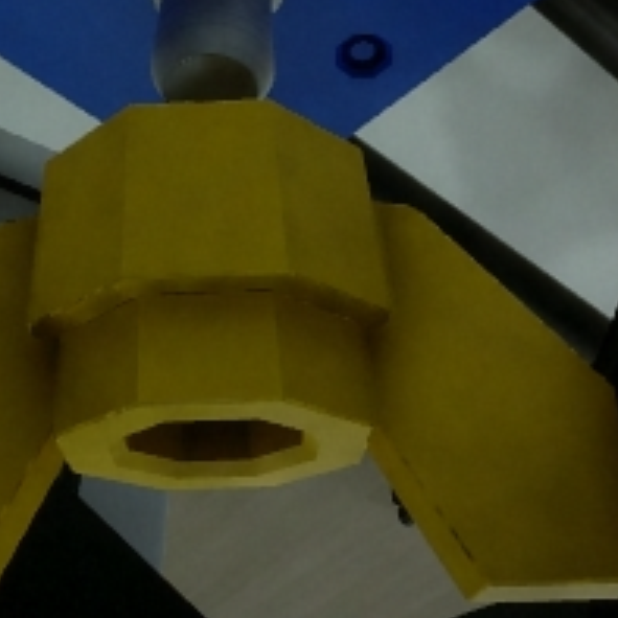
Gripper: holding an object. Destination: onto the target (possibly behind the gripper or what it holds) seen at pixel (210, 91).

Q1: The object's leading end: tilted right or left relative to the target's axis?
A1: left

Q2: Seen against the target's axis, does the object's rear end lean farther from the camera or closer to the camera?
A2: farther

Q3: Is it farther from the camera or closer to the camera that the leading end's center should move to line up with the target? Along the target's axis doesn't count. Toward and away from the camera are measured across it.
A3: closer

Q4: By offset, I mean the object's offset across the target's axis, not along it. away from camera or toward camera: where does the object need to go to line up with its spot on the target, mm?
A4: toward camera, 2.9 mm

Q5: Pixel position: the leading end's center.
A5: (204, 183)

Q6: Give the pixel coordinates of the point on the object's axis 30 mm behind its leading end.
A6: (215, 489)

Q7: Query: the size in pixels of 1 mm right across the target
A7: 8.0

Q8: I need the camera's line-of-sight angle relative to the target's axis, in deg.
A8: 41 degrees

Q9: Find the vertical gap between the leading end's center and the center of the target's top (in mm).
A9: 12.4 mm

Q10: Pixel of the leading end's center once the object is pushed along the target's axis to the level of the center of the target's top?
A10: (209, 109)
